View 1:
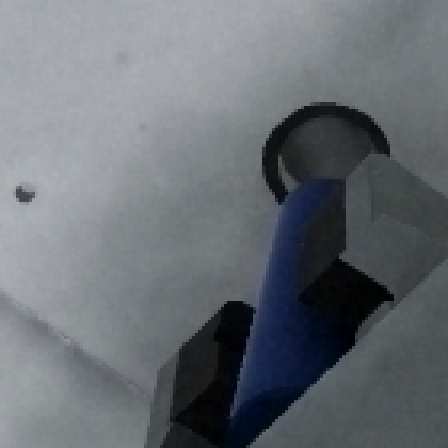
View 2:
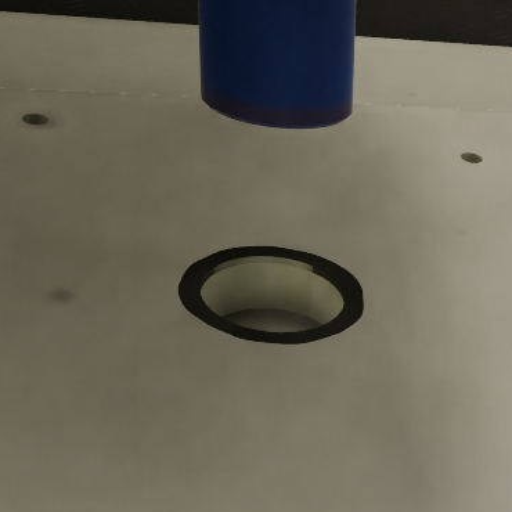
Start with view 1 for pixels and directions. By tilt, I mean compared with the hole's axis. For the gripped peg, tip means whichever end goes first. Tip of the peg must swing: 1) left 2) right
1
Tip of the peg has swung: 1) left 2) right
2
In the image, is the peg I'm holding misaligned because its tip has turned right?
Yes
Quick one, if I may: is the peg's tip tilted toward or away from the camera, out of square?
Toward
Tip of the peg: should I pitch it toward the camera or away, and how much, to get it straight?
Away, 6°
